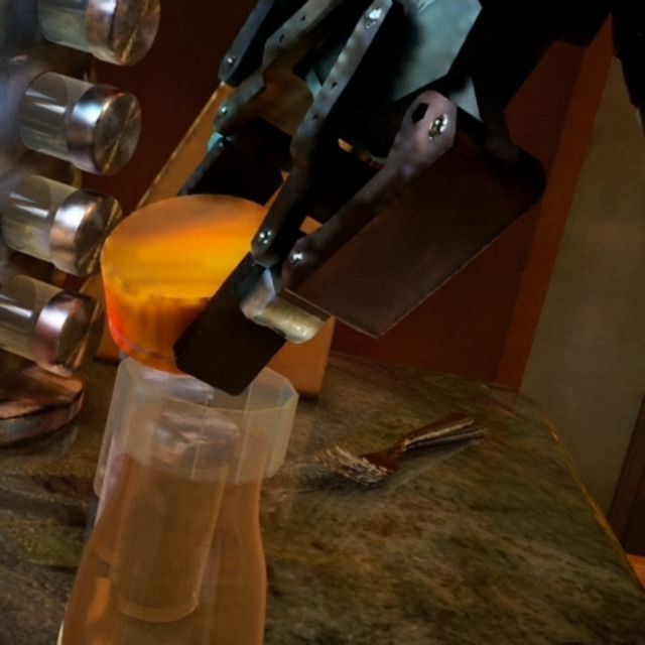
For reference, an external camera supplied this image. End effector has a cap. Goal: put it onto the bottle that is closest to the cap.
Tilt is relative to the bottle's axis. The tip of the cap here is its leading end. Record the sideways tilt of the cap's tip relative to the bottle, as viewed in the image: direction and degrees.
Right, 14°
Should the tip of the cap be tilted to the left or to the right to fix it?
The tip should be tilted to the left.
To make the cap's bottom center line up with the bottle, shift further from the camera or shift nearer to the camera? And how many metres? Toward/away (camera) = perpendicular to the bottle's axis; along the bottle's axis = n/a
0.0108 m nearer
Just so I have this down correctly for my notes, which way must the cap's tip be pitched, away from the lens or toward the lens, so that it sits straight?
Toward
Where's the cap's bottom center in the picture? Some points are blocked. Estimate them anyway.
[205, 316]
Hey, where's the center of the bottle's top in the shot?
[212, 377]
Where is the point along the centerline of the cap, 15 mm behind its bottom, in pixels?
[200, 271]
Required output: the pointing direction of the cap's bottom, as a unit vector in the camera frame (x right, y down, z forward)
[0.03, 0.81, 0.59]
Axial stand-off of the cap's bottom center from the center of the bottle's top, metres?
0.0133 m
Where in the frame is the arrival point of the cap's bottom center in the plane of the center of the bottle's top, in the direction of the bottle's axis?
[195, 361]
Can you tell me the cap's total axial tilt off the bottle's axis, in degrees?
24
